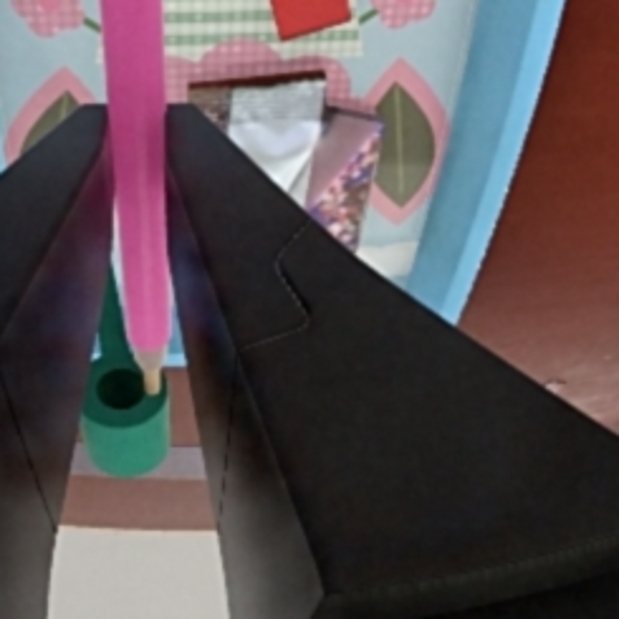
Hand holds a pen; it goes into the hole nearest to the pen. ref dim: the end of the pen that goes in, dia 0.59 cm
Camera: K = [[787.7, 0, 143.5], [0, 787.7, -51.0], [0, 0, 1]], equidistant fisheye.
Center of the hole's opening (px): (120, 388)
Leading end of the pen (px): (152, 388)
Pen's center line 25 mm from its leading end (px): (148, 312)
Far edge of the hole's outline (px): (119, 368)
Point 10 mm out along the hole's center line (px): (117, 360)
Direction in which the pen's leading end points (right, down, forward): [0.04, 0.88, 0.47]
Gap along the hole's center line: 0.7 mm
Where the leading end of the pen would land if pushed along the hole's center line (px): (152, 390)
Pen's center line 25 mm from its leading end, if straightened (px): (148, 311)
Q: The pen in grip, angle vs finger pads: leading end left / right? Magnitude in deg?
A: 0.0°
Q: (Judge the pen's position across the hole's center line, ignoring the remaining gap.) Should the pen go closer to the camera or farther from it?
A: Farther
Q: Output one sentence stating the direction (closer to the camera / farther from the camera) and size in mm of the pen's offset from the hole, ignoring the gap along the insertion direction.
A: The pen is 1.0 mm closer to the camera.
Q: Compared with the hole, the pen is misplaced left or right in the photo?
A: Right
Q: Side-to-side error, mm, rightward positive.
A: 5.7 mm
